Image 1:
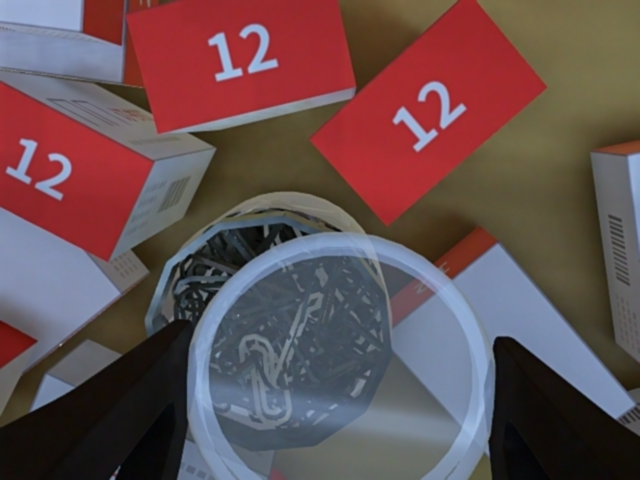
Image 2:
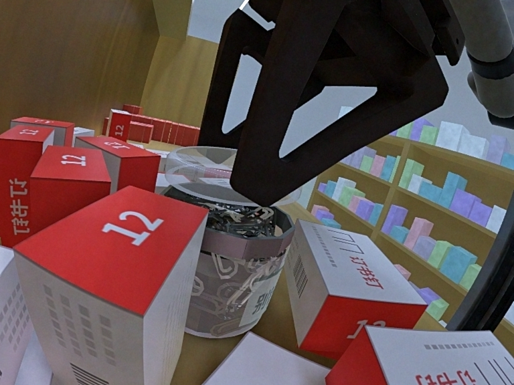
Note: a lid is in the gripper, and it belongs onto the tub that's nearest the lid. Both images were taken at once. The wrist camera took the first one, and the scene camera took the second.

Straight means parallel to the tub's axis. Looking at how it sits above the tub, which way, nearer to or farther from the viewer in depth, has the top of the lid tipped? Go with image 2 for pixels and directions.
Toward the viewer

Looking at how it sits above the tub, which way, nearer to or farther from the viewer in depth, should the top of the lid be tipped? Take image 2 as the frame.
Away from the viewer

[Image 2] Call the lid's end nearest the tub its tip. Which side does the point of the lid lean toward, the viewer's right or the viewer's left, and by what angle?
The viewer's right, 6°

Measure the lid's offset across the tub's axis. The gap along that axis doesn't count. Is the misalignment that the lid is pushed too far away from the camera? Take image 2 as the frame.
Yes

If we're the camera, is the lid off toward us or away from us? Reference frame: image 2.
away from us
